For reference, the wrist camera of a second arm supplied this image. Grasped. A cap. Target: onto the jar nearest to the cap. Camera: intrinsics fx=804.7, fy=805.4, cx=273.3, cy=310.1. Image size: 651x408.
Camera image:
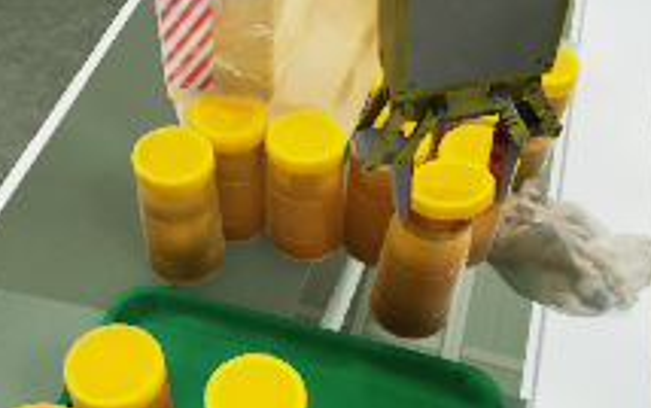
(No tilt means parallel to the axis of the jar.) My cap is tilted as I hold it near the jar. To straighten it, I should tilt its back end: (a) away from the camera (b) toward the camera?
b

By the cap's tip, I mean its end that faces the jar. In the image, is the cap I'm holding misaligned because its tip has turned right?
Yes

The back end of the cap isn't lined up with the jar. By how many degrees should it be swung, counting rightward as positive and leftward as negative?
+12°

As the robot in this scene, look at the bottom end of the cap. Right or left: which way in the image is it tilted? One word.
right

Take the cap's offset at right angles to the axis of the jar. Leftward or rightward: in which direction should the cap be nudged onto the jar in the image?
Leftward

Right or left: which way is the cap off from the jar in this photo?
It's off to the right.

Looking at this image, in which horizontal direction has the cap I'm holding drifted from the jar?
To the right.
